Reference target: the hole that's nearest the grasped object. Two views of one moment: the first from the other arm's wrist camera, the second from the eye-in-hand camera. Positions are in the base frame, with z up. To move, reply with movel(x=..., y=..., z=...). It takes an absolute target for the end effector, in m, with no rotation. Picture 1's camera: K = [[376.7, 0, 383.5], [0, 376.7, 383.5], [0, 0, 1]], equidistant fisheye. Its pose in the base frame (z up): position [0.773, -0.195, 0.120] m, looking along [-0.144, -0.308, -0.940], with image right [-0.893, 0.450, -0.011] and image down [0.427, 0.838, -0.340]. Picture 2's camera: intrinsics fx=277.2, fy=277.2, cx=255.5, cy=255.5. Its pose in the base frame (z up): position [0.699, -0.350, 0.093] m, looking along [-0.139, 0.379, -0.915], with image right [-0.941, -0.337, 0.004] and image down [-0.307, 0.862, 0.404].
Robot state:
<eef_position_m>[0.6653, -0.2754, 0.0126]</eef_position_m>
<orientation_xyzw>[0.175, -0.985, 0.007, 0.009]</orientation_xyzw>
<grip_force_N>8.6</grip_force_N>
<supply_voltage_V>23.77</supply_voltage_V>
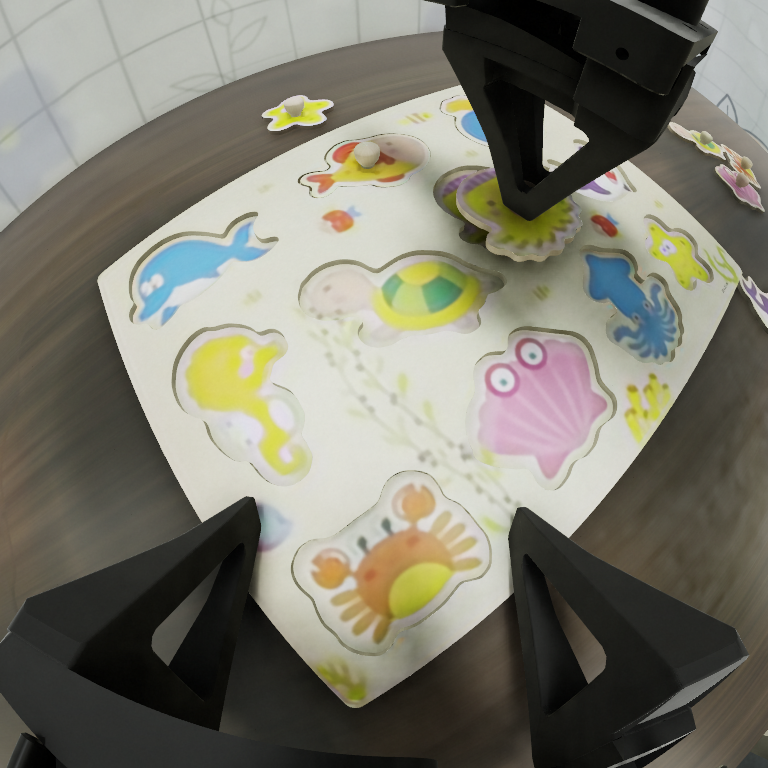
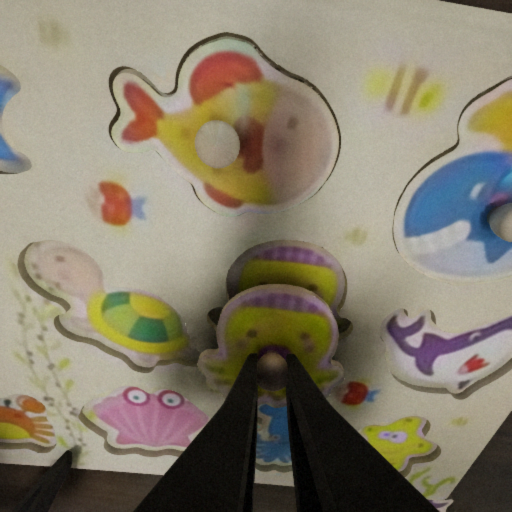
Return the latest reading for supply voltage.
23.77 V
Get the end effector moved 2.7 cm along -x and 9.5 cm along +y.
movel(x=0.6383, y=-0.1804, z=0.0126)
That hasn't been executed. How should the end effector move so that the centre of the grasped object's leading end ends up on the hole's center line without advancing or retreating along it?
movel(x=0.6664, y=-0.2902, z=0.0126)
